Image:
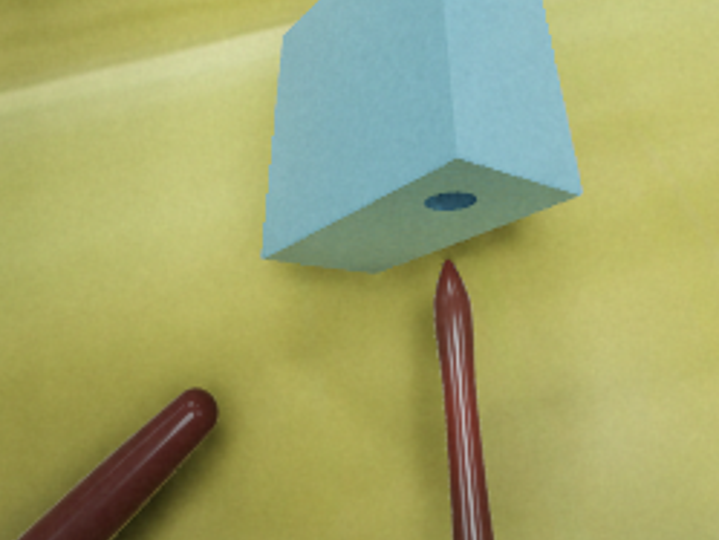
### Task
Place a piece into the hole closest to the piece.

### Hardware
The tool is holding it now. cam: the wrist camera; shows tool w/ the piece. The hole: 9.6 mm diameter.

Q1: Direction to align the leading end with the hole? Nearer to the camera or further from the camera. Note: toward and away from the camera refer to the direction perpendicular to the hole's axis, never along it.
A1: further

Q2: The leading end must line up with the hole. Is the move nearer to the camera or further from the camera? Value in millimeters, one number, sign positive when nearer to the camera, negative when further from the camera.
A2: -9.4

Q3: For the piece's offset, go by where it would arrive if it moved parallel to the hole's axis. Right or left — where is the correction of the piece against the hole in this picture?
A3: Right

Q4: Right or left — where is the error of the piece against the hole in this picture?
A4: Left

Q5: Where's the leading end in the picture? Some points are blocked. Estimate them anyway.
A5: [447, 258]

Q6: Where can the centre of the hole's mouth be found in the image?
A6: [450, 201]

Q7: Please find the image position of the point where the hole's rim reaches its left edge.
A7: [423, 203]

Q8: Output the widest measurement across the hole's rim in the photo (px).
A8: 53 px

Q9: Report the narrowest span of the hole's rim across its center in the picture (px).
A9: 18 px

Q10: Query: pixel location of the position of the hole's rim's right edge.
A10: [477, 199]

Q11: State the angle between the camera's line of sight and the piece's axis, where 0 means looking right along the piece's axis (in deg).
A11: 77°

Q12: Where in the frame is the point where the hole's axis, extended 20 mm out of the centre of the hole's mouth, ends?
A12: [460, 320]

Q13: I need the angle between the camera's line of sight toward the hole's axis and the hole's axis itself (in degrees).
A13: 70°

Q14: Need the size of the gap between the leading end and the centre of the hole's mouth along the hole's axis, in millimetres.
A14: 12.3 mm

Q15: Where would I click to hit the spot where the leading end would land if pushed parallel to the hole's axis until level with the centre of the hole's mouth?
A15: [442, 182]
